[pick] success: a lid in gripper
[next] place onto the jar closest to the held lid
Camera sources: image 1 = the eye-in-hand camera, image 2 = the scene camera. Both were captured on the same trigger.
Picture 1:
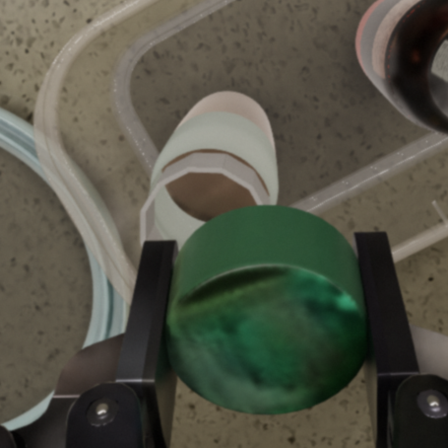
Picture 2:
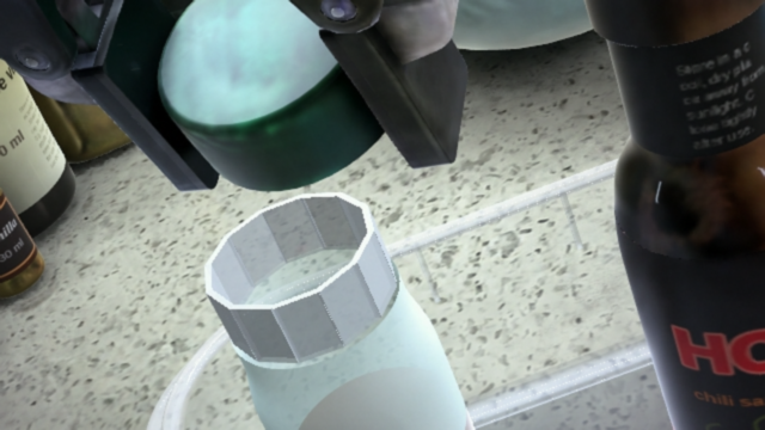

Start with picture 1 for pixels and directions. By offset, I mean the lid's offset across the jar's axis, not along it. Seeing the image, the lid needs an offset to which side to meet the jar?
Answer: The left

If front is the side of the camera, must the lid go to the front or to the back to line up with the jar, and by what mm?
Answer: To the back, 4.5 mm.

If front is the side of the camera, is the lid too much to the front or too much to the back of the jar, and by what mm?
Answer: Too much to the front, 4.5 mm.

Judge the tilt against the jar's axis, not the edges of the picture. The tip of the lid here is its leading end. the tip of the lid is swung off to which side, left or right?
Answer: left

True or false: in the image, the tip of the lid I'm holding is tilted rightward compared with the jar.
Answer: False

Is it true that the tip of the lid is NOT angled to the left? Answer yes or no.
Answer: no

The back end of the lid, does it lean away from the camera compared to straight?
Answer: Yes

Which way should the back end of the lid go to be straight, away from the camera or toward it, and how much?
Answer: Toward the camera, 17.8 degrees.
